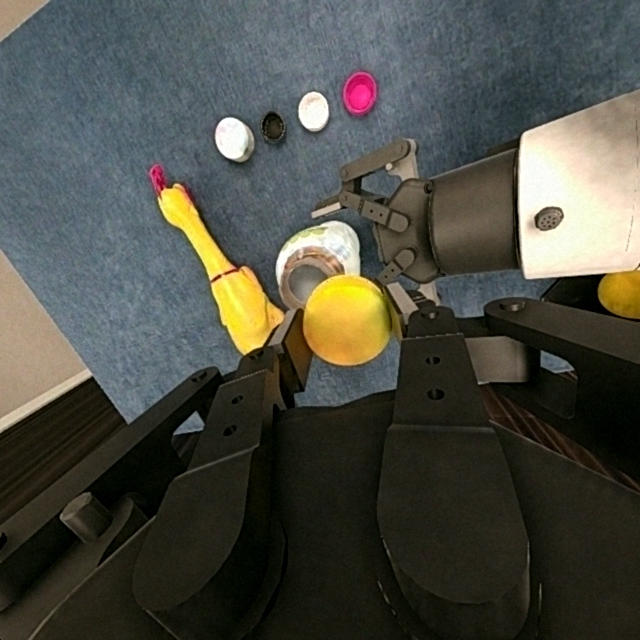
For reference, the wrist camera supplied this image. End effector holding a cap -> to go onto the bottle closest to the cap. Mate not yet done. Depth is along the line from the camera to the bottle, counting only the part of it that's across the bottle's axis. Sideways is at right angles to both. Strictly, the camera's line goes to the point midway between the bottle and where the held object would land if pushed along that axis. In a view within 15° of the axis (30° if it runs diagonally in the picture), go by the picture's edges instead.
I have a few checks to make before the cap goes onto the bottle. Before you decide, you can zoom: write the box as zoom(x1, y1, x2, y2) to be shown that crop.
zoom(230, 130, 490, 390)
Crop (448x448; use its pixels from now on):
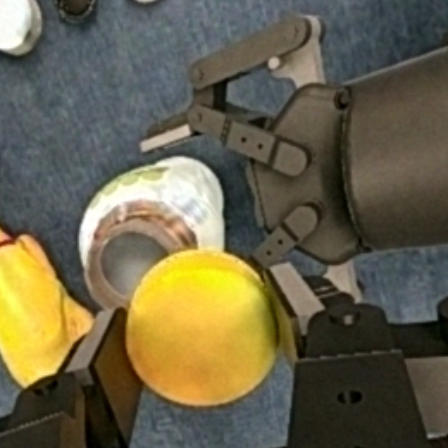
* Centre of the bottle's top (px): [131, 275]
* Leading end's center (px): [200, 316]
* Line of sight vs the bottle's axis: 20°
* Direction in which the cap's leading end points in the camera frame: [0.07, -0.40, 0.91]
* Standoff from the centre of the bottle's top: 26.4 mm
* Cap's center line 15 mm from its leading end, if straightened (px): [196, 338]
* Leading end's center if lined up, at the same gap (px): [113, 301]
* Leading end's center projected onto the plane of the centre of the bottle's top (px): [204, 288]
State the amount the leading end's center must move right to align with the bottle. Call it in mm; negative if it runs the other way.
-24.7
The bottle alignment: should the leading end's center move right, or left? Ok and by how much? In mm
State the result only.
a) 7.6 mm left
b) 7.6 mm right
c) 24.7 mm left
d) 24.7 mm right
c
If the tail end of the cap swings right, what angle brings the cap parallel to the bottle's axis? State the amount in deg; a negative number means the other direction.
-4
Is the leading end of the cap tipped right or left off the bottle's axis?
Left
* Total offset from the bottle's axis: 25.4 mm
